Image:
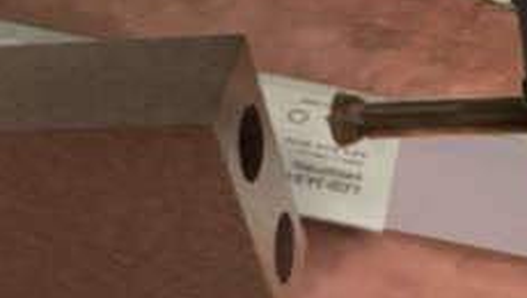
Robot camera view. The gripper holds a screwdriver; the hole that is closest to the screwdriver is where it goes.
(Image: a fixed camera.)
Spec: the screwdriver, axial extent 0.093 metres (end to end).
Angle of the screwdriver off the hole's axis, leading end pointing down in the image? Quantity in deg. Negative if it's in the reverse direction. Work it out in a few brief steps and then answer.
Leading end at (334, 119)
20 mm back along its center line: (473, 113)
If it were straight, that would be at (473, 114)
The difference has a component of 1.0 px up in the image
At about 7.18 px/mm, that's 1.0 / 7.18 = 0.1 mm
Its rear end leans asin(0.1 / 20) = 0° that way
So: 0
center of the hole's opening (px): (251, 143)
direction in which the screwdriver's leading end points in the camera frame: [-0.99, 0.06, 0.16]
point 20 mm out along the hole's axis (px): (388, 139)
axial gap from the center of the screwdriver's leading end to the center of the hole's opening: 12.1 mm
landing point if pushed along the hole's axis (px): (253, 122)
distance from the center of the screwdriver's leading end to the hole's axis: 3.1 mm
